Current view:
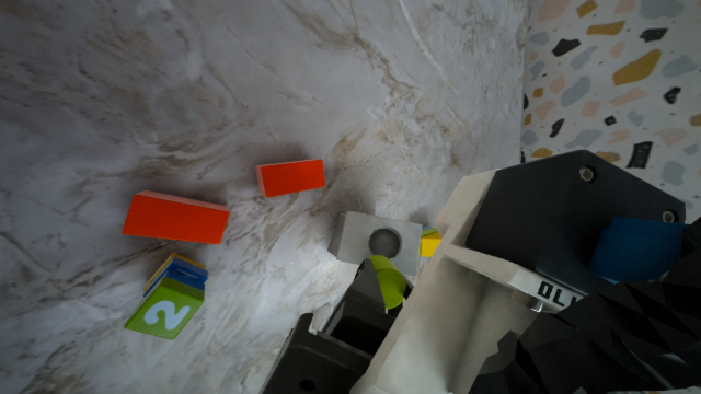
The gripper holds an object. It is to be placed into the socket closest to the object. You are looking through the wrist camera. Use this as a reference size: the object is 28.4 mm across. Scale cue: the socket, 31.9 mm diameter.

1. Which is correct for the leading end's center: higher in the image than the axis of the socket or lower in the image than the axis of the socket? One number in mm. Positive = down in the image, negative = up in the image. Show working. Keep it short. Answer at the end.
Leading end at (377, 271), socket at (385, 242)
Gap along the axis ≈ 12.3 mm
Pushed straight in, it lands at (376, 270)
Its miss has a component of 28.2 px down in the image
Scale that way ≈ 1.11 px/mm
Offset = 28.2 / 1.11 = 25.4 mm
Answer: 25.4
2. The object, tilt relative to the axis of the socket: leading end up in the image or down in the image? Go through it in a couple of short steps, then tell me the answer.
Leading end at (377, 271)
30 mm back along its center line: (384, 284)
If it were straight, that would be at (379, 272)
The difference has a component of 12.1 px down in the image
At about 1.47 px/mm, that's 12.1 / 1.47 = 8.2 mm
Its tail end leans asin(8.2 / 30) = 16° that way, so its leading end points up in the image
Answer: up
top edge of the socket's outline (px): (384, 225)
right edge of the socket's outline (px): (402, 242)
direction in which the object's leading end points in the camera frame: [-0.05, 0.02, 1.00]
